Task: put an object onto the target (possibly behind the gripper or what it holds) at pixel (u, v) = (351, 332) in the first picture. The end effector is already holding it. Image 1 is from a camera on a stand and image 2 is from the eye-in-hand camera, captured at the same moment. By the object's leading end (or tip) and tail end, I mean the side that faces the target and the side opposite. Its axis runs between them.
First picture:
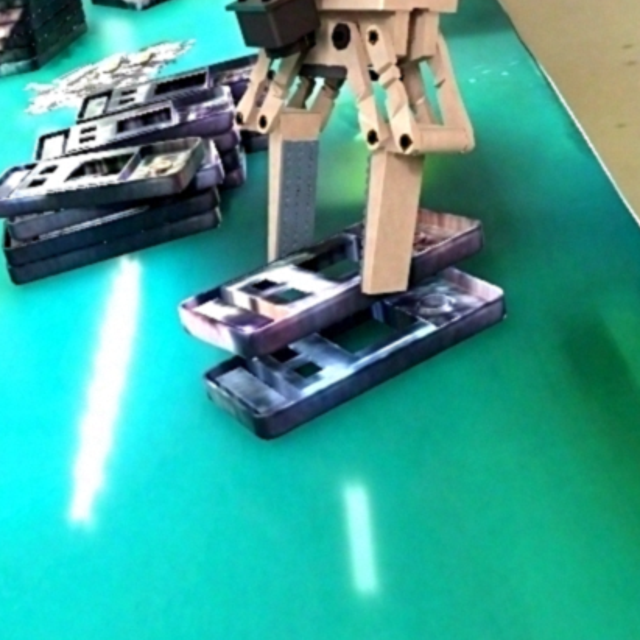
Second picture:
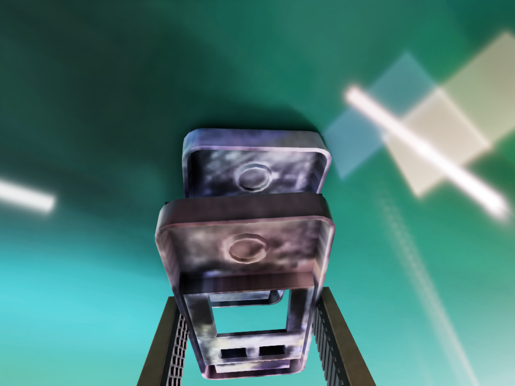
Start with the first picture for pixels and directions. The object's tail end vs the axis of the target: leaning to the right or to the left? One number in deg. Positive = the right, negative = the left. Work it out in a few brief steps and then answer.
Leading end at (335, 289)
10 mm back along its center line: (332, 267)
If it were straight, that would be at (331, 268)
The difference has a component of 1.0 px to the right
At about 2.37 px/mm, that's 1.0 / 2.37 = 0.4 mm
Its tail end leans asin(0.4 / 10) = 2° that way, so its leading end points to the left
Final answer: 2
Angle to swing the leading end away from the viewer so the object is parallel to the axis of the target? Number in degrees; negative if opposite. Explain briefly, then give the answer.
If it were straight, the object would be seen about 63° from end-on
It's seen about 68° from end-on
Its tail end leans 68 - 63 = 5° away from the viewer, so its leading end points toward the viewer
Final answer: 5
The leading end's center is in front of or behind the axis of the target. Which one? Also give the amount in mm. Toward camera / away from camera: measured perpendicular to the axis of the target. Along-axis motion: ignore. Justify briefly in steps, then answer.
The first picture: leading end at (335, 289), target at (351, 332)
The second picture: leading end at (249, 297), target at (245, 250)
Let g be the gap along the axis, d the offset away from the first picture's camera, and s the offset to the right in the first picture
s ≈ -2.4 mm
In the first picture it looks 19.8 mm out along the axis: 0.88 g + 0.48 d = 19.8
In the second picture it looks -0.3 mm across the axis (right is positive): -0.81 d + 0.59 s = -0.3
Solving: g = 23.3 mm, d = -1.4 mm
Final answer: 1.4 mm in front
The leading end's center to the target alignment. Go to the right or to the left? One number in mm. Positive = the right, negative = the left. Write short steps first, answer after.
Leading end at (335, 289), target at (351, 332)
Gap along the axis ≈ 23.4 mm
Pushed straight on, it lands at (346, 335)
Its miss has a component of 5.4 px to the left
Scale that way ≈ 2.31 px/mm
Offset = 5.4 / 2.31 = 2.3 mm
Final answer: 2.3
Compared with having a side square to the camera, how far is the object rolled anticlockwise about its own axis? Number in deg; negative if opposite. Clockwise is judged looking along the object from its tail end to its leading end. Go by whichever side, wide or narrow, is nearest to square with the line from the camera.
36
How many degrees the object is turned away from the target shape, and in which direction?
7° counterclockwise
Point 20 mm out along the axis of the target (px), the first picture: (342, 293)
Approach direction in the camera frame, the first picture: [0.26, 0.87, 0.42]
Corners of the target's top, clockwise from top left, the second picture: (179, 145), (338, 149), (280, 305), (191, 310)
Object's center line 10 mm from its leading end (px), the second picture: (250, 318)
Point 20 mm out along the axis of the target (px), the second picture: (249, 287)
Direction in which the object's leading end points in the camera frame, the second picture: [-0.07, -0.68, 0.73]
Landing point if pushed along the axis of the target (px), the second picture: (245, 253)
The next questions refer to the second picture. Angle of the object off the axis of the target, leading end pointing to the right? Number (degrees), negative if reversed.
2
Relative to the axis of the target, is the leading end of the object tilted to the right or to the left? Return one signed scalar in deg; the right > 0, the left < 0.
2
